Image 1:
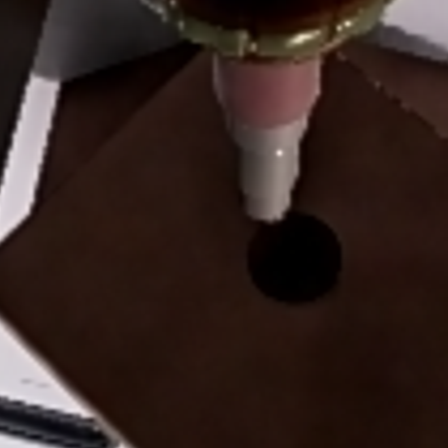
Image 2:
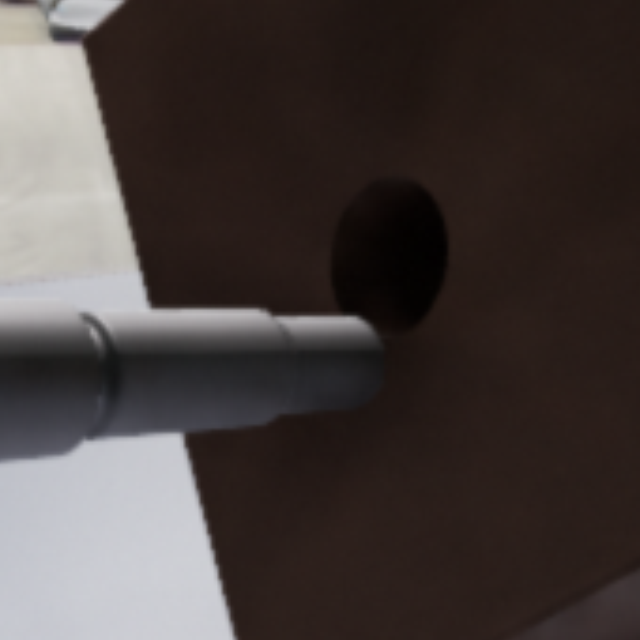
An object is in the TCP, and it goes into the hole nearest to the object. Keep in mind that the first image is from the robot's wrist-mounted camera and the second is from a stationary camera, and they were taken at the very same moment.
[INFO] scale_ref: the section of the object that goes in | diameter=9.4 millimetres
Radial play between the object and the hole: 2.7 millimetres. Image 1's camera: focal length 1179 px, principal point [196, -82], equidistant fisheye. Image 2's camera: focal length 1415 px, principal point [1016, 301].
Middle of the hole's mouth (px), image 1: [294, 257]
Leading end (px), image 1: [264, 199]
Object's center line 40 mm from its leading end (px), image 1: [268, 55]
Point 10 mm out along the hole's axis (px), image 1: [295, 236]
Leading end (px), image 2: [361, 362]
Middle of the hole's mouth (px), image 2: [387, 257]
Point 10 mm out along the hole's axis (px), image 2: [288, 244]
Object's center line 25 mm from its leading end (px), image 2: [50, 377]
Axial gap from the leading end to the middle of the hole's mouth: 3.2 mm
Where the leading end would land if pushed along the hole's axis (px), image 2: [392, 363]
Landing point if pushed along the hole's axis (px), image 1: [264, 207]
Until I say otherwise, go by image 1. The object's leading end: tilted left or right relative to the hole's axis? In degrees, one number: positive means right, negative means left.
-1
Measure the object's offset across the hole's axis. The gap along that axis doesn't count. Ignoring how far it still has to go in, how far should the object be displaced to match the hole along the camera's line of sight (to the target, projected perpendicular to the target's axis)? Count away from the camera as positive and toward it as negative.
-8.4 mm
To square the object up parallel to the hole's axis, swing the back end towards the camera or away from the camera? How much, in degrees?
Towards, 6 degrees
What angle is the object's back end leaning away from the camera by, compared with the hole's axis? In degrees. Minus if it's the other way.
6
